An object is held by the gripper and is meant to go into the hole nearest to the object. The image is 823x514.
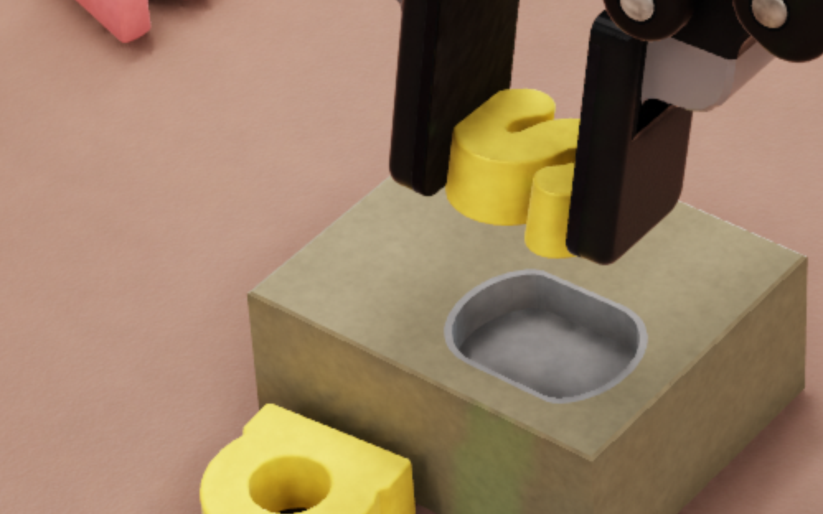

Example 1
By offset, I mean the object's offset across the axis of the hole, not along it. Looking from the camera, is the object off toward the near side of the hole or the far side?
Far side
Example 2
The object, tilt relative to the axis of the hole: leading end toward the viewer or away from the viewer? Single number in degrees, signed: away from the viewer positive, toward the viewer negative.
-4
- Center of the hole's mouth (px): [545, 334]
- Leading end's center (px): [535, 204]
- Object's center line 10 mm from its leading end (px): [544, 144]
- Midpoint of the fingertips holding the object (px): [534, 194]
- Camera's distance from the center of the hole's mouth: 52.1 cm
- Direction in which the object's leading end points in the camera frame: [-0.11, 0.81, 0.57]
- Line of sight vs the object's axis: 55 degrees
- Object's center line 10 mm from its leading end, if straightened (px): [532, 147]
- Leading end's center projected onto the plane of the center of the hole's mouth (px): [540, 328]
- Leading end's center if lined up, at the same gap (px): [540, 210]
